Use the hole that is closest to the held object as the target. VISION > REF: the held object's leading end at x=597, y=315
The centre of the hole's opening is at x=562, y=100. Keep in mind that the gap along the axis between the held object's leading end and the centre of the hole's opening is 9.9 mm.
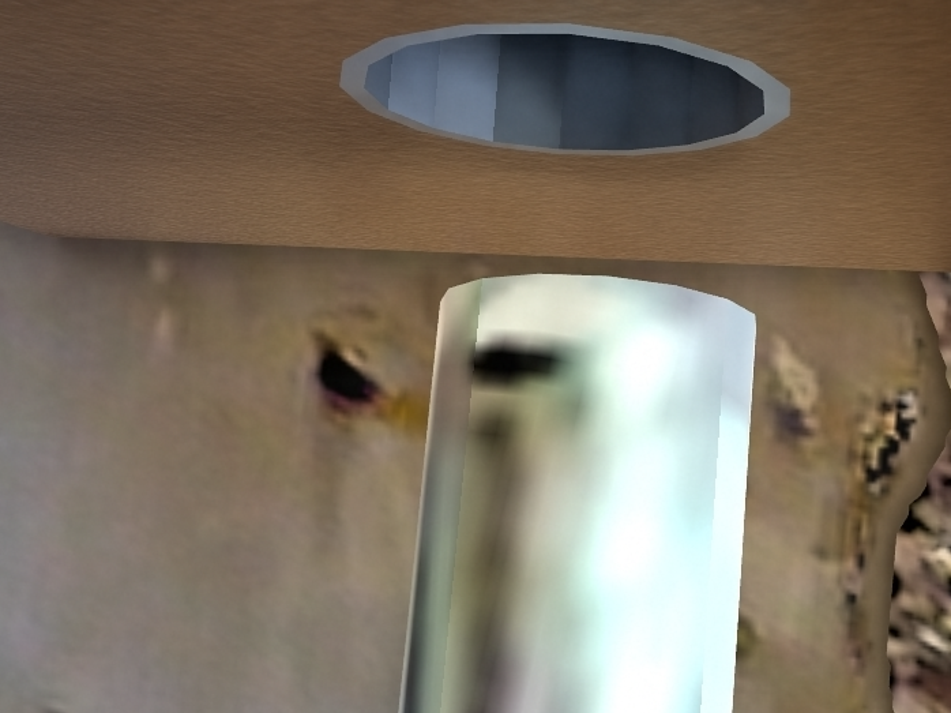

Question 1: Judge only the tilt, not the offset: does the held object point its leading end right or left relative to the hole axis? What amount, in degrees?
Right, 0.7°
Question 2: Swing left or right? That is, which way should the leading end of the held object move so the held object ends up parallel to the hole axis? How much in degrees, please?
Left, 0.7°
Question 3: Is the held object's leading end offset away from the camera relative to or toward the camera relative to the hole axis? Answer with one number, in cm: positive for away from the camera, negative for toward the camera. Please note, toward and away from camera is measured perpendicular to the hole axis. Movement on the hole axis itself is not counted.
0.81
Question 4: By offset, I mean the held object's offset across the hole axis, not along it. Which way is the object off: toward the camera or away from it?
Away from the camera, 8.1 mm.
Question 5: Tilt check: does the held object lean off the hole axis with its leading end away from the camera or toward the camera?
Away
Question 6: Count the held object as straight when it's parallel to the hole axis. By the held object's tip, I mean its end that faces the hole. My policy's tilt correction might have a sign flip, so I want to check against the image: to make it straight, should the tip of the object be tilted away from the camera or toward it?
The tip should be tilted toward the camera.
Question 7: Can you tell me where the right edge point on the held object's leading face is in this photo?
x=756, y=327
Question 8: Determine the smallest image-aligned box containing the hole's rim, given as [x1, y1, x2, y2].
[365, 33, 764, 150]
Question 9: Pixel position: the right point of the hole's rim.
x=765, y=112
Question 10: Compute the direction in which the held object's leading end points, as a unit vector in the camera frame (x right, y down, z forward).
[0.09, -0.98, 0.15]
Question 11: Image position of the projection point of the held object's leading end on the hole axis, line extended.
x=548, y=294
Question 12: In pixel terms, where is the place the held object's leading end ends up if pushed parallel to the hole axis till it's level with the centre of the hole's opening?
x=609, y=143
